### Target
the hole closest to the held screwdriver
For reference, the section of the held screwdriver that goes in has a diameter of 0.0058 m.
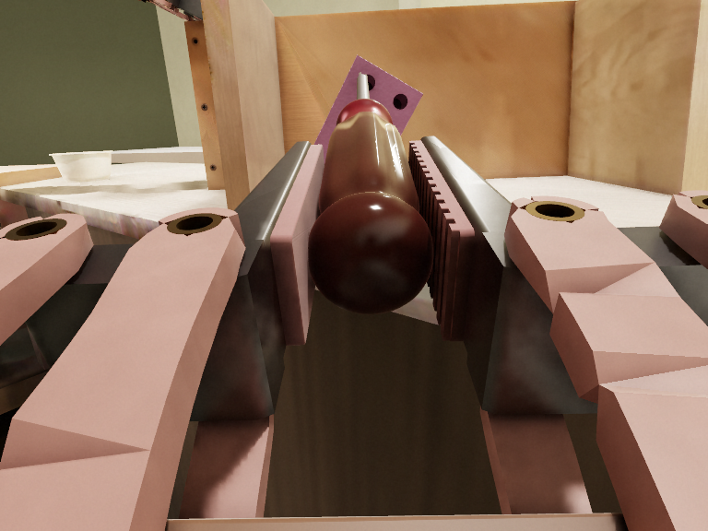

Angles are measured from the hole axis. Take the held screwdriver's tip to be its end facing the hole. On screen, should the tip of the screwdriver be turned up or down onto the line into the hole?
down
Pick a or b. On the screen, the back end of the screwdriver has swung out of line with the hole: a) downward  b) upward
a
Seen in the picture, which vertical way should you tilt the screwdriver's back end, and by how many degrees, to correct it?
Up, 16°
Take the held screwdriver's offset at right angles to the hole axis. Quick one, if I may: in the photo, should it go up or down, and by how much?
Down, 2 mm
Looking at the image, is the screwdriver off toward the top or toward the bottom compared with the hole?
It's off toward the top of the image.
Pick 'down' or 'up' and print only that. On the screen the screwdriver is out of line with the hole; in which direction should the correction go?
down
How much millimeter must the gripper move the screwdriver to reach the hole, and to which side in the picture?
4 mm to the right
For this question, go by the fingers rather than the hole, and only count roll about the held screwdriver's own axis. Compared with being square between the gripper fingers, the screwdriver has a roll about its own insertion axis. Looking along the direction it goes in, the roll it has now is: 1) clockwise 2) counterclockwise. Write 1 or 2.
1
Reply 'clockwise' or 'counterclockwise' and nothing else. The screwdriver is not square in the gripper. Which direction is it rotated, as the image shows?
clockwise
